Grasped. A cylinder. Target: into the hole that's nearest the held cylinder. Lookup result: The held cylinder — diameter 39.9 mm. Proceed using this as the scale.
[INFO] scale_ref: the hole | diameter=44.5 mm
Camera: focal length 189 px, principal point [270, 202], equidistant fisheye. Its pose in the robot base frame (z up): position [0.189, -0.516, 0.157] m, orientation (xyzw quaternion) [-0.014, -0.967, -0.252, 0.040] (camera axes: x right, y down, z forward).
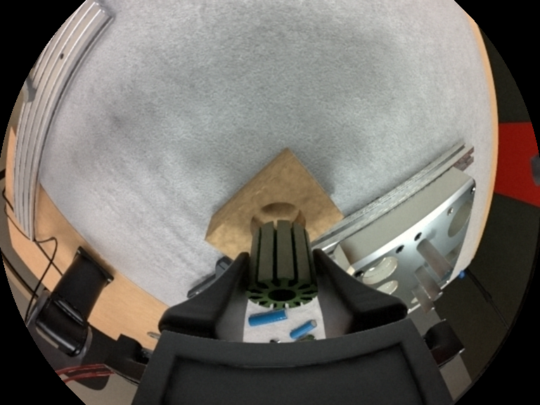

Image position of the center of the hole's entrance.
[278, 227]
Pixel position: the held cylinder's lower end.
[280, 241]
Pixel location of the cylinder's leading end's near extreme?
[276, 219]
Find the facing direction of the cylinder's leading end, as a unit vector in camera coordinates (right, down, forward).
[0.02, -0.57, 0.82]
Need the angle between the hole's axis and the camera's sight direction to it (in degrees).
37°
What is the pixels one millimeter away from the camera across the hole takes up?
1.0
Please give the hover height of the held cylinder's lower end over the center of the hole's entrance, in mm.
19 mm
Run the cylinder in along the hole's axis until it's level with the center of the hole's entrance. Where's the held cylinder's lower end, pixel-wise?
[277, 225]
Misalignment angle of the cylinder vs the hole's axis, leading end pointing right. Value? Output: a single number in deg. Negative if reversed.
+7
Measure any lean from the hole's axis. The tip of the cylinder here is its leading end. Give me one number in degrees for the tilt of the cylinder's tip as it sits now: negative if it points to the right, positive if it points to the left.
-7°
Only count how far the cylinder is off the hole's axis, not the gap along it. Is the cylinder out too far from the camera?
No
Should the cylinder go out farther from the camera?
Yes
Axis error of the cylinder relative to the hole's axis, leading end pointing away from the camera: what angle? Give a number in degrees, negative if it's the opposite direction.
-5
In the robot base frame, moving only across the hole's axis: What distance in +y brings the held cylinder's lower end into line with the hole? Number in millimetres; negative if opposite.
+2
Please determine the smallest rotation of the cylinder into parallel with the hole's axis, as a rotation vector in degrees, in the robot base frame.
[6, -6, 0]
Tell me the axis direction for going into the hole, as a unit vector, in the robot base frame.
[0.00, 0.00, -1.00]
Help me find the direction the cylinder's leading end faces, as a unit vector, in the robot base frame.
[-0.11, -0.10, -0.99]
